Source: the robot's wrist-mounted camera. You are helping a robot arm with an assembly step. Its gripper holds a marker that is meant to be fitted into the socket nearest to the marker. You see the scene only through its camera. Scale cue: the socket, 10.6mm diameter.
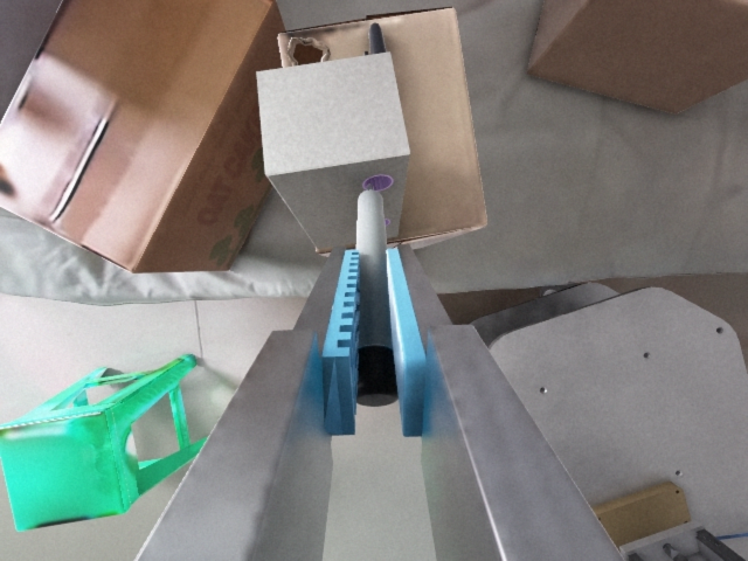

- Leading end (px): (370, 185)
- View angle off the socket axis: 60.9°
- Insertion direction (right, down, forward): [-0.15, -0.97, 0.20]
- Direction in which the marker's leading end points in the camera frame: [-0.02, -0.77, 0.64]
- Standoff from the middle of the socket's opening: 0.2 mm
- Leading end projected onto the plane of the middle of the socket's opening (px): (370, 185)
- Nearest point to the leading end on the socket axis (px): (377, 183)
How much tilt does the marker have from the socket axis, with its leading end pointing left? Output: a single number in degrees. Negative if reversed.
-4.0
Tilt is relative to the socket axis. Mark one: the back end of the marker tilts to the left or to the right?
left
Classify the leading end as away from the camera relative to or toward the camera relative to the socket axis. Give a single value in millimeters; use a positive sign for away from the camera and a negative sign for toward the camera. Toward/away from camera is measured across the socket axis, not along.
0.1
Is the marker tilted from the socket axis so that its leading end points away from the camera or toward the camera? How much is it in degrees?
Away, 28.4°
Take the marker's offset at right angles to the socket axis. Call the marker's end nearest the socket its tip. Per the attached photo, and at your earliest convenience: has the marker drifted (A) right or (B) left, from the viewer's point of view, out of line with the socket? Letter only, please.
B
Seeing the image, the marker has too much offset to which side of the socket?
The left
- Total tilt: 28.7°
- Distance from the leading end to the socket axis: 3.0 mm
